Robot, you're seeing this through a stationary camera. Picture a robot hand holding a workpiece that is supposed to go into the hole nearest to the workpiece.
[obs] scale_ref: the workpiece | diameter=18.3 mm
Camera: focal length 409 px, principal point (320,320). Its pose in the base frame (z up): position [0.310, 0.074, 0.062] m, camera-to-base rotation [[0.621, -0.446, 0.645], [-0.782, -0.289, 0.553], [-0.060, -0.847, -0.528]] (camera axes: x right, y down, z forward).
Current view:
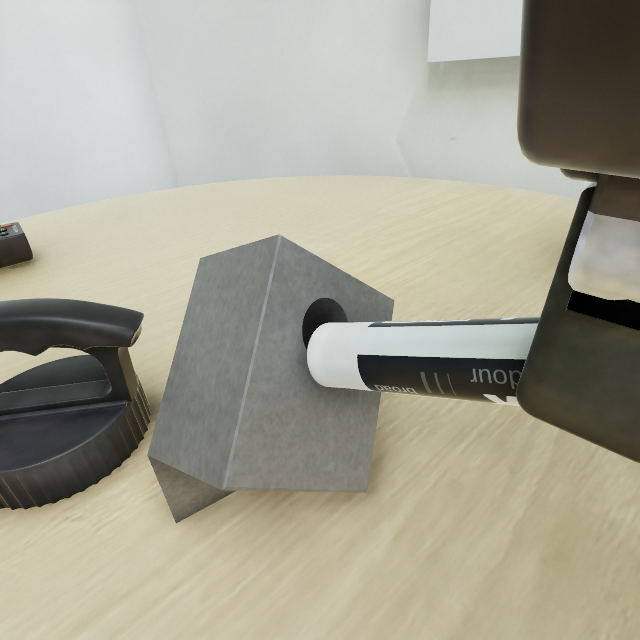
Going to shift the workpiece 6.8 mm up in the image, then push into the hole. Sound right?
Yes. It's already straight, so go ahead.
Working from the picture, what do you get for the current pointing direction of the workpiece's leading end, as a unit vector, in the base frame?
[0.00, 0.93, -0.36]
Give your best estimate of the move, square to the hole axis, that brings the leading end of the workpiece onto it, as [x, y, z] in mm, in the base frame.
[3.5, 2.1, 5.4]
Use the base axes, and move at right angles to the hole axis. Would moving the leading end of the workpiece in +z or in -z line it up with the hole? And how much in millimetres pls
5.4 mm +z
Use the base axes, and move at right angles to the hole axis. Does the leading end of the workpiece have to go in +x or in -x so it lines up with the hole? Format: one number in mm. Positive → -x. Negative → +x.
-3.5
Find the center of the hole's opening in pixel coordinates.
(326,331)
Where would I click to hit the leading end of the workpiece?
(329,354)
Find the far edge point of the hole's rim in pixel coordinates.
(349,331)
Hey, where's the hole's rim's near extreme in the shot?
(302,330)
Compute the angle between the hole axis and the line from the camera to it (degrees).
46
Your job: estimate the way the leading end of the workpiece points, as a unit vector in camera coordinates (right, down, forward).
[-0.70, 0.04, 0.71]
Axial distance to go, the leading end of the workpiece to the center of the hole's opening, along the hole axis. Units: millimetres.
1.1 mm
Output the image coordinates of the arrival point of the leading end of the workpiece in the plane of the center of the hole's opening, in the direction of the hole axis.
(326,354)
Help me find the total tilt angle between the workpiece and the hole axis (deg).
0
